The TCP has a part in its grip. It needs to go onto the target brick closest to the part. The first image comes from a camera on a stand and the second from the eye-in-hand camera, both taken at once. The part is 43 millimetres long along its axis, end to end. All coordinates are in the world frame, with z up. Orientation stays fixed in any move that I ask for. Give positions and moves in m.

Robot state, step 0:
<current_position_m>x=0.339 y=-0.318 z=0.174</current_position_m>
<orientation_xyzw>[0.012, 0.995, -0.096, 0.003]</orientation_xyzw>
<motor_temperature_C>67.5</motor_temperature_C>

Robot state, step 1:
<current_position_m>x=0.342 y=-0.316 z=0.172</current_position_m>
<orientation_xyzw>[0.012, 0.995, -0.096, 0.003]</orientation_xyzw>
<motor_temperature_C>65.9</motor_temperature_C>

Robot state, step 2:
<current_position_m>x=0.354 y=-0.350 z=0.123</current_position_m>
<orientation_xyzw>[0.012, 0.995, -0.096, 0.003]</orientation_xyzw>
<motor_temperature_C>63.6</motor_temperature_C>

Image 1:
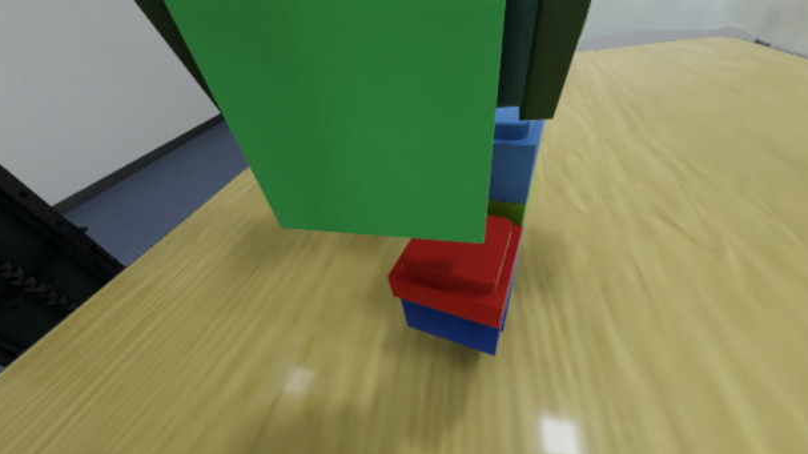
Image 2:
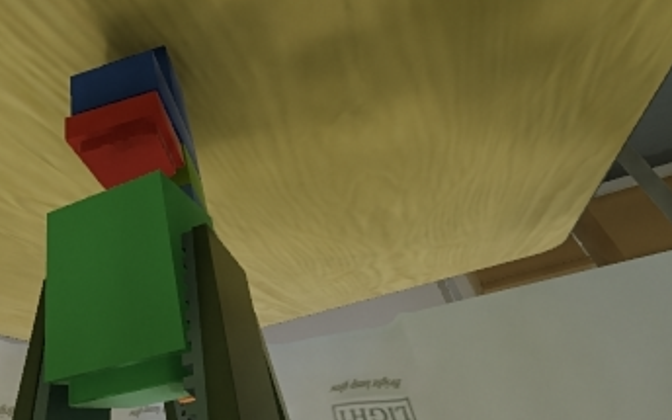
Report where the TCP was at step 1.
x=0.342 y=-0.316 z=0.172

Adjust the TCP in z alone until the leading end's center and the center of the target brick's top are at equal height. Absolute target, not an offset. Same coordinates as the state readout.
x=0.354 y=-0.350 z=0.093

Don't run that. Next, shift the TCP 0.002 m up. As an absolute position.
x=0.354 y=-0.350 z=0.125
